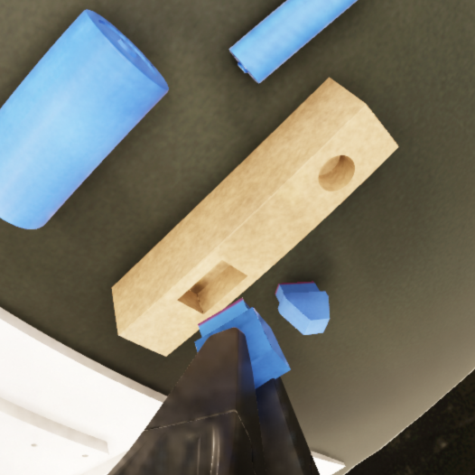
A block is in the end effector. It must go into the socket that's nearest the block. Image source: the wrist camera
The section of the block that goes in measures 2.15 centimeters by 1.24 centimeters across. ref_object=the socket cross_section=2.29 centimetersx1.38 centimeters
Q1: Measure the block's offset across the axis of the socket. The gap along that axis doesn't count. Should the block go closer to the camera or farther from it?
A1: Farther
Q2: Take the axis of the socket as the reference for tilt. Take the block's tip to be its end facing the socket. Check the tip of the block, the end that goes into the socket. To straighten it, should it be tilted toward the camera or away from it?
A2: Toward the camera
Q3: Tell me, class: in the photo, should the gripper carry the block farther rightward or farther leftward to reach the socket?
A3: It should carry it farther leftward.
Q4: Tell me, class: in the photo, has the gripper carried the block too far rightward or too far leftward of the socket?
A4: It has carried it too far rightward.
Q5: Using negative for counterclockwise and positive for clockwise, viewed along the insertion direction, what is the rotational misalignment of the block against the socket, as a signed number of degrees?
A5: +14°
